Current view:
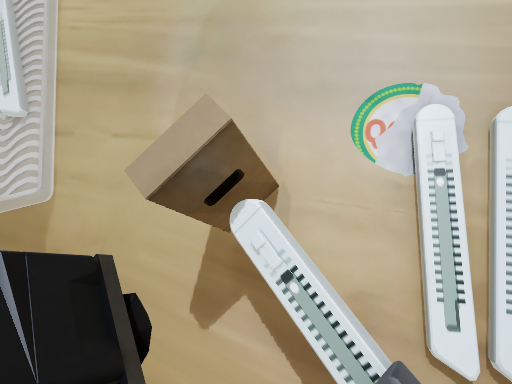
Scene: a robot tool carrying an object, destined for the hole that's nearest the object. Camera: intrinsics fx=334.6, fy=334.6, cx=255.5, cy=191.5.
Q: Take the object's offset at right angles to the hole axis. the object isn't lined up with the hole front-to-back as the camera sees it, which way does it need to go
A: forward, toward the camera
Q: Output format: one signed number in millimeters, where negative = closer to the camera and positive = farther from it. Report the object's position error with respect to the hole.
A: 4.9
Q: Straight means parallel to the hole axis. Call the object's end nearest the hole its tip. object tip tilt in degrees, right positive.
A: 4.7
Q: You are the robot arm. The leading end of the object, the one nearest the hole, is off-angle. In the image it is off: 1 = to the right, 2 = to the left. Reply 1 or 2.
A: 1
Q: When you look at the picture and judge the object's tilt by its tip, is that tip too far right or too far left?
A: The tip is too far right.
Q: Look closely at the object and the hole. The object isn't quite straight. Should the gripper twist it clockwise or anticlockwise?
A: clockwise
